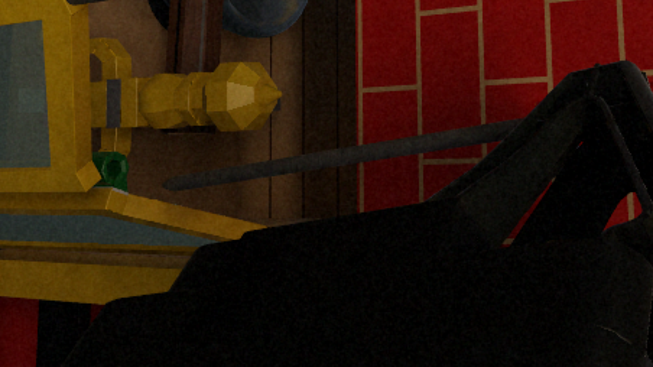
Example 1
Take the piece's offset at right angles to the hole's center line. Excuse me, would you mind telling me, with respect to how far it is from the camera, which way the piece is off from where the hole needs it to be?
Too far from the camera
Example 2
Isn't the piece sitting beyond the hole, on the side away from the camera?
Yes
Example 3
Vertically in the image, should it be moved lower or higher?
Higher
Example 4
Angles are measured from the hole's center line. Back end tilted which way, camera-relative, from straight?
Toward the camera.
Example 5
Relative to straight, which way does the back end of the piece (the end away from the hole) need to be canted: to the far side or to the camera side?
Far side
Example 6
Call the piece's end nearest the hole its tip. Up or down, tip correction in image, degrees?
Up 6°
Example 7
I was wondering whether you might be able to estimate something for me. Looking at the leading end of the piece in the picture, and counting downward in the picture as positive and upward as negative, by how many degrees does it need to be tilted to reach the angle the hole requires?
-6°
